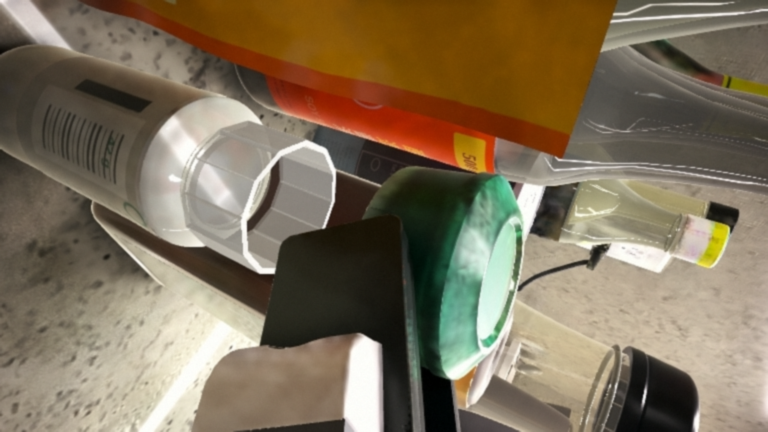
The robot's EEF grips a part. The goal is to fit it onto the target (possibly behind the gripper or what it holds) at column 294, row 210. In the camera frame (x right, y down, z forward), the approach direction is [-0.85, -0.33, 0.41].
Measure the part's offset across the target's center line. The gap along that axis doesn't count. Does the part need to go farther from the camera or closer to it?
Closer to the camera, by 1.5 mm.
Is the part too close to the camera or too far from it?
Too far
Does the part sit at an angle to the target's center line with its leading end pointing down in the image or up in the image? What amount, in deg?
down, 8°
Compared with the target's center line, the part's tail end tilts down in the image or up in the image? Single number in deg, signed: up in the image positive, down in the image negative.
8
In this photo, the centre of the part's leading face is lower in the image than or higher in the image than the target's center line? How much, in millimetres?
lower, 0.4 mm
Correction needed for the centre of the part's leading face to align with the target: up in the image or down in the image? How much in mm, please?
up, 0.4 mm
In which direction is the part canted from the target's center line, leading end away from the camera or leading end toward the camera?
away
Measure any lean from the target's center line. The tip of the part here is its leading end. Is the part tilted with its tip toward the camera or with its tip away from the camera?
It's tilted 7° with its tip away from the camera.
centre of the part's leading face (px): (398, 256)
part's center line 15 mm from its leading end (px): (464, 272)
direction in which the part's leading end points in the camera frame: [-0.85, -0.17, 0.49]
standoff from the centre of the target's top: 28.5 mm
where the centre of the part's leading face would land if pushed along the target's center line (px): (296, 213)
